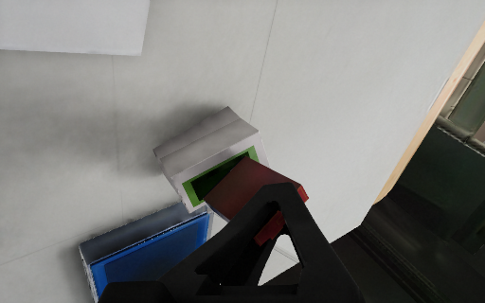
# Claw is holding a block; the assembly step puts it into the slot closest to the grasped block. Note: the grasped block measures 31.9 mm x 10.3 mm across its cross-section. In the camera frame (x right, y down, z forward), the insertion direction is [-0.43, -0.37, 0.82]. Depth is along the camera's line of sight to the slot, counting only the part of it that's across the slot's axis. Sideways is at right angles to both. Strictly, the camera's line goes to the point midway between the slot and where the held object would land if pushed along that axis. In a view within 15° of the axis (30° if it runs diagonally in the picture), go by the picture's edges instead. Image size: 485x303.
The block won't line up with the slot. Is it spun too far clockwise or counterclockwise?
It's spun 12° too far counterclockwise.
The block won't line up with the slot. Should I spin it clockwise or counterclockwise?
Spin it 12° clockwise.
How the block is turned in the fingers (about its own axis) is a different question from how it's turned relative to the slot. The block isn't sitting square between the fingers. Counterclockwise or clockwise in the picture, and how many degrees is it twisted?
Counterclockwise, 11°
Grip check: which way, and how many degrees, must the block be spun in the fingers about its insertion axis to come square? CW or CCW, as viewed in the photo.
CW 11°
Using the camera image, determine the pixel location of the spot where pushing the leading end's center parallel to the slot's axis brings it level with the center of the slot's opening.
[222, 176]
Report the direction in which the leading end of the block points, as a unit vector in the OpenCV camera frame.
[-0.59, -0.29, 0.75]
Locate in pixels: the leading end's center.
[227, 182]
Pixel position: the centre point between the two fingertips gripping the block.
[281, 195]
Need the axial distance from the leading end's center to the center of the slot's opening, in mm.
7.4
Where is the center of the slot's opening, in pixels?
[223, 176]
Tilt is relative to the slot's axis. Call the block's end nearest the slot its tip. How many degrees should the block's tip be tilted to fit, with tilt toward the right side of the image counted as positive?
10°
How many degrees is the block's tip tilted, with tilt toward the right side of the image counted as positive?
-10°
